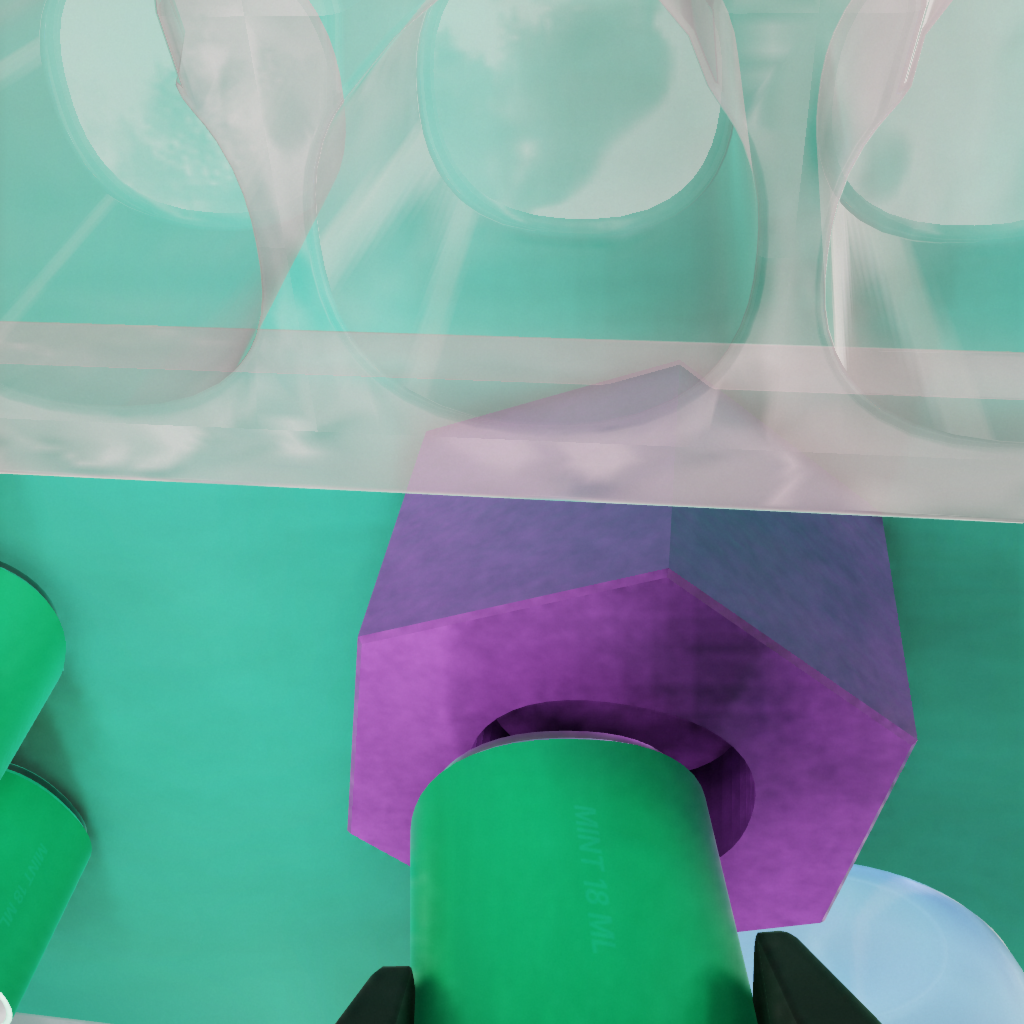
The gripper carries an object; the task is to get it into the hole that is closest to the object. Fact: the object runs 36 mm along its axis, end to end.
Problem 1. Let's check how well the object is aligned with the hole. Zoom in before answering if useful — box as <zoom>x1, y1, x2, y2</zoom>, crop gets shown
<zoom>300, 434, 890, 1024</zoom>
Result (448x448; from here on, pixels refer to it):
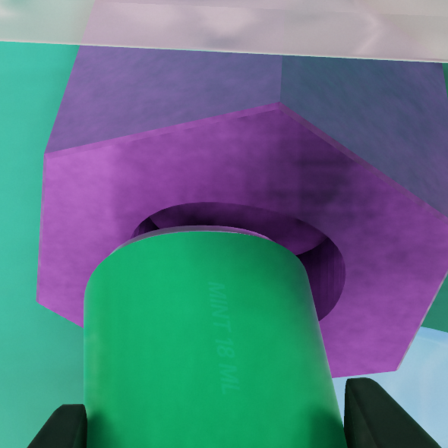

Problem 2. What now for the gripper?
Tilt the object's rear end 11 deg left, pivoting on its leading end. Shift the object 6 mm right and 3 mm to the far side. Then slide it straight in.

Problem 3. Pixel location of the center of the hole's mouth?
(233, 272)

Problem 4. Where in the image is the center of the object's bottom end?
(193, 274)

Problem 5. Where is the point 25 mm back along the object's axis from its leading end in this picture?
(212, 442)

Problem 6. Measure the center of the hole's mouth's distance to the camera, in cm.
13.7 cm

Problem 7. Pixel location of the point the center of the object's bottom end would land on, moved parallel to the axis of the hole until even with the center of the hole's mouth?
(195, 255)

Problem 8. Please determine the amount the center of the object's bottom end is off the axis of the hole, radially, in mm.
6 mm
